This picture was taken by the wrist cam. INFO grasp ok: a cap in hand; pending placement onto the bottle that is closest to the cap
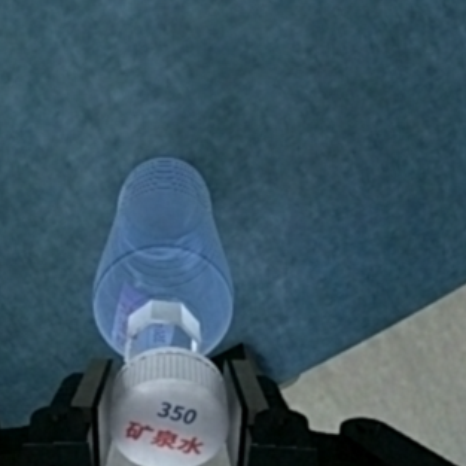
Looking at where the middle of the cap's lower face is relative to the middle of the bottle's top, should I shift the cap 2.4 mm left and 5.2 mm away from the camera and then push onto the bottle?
No. Tilt the cap's tail end 3° away from the camera, pivoting on its leading end. Then make that move, and slide it straight on.
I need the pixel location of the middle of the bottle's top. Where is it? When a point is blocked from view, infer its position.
(162, 352)
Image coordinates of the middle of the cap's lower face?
(169, 394)
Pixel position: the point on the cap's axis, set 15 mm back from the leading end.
(169, 426)
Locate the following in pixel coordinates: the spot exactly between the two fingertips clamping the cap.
(169, 397)
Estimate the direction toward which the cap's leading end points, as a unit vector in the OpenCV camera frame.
[0.03, -0.42, 0.91]
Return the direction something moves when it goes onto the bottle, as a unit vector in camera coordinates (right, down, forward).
[0.02, -0.46, 0.89]
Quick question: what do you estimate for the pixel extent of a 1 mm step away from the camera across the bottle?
2.4
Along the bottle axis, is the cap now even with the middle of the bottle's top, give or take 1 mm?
no
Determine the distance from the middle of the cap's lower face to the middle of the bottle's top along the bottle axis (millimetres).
29.8 mm
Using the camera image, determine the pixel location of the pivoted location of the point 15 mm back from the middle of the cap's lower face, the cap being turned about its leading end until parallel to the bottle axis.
(169, 428)
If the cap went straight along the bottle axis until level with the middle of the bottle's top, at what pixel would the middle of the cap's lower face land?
(169, 339)
